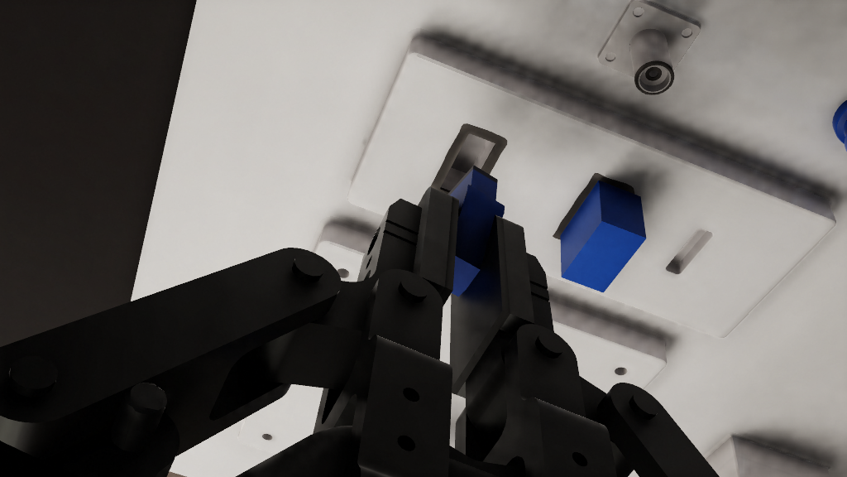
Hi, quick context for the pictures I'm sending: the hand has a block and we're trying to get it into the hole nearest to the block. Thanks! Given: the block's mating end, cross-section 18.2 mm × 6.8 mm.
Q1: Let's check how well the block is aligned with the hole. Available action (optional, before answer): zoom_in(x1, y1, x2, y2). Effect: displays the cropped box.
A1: zoom_in(360, 110, 580, 330)
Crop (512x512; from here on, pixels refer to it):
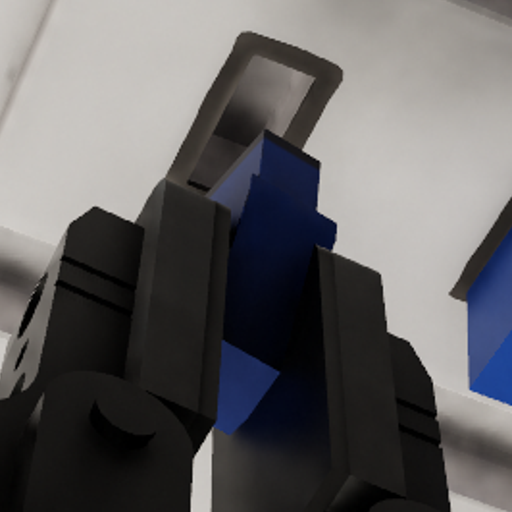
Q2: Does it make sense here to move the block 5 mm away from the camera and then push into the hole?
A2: No. Twist the block 11.3° counterclockwise, as seen from its rear end. Then make that move, and push it straight in.
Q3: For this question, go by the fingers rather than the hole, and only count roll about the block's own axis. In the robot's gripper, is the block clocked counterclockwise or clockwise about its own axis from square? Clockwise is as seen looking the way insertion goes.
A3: clockwise
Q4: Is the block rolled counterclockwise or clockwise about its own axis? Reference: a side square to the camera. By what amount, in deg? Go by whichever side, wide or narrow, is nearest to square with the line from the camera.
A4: clockwise, 28.5°
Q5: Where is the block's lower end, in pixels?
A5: (241, 202)
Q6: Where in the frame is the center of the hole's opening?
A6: (249, 132)
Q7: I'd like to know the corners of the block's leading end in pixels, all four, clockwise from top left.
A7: (265, 128), (321, 162), (218, 273), (163, 241)
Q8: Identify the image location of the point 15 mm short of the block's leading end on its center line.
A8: (227, 302)
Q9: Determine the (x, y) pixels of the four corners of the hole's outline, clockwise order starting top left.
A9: (253, 52), (318, 78), (246, 207), (184, 184)
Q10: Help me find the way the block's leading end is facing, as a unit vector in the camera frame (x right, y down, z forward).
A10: [0.12, -0.66, 0.74]
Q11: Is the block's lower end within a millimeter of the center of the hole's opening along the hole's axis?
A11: no
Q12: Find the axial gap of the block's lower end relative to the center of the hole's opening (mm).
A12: 18 mm
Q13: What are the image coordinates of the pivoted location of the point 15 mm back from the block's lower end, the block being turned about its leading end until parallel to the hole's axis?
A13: (229, 302)
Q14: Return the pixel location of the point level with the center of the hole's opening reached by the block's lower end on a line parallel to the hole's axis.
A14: (253, 95)
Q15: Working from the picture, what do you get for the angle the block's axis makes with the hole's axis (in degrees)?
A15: 0.8°
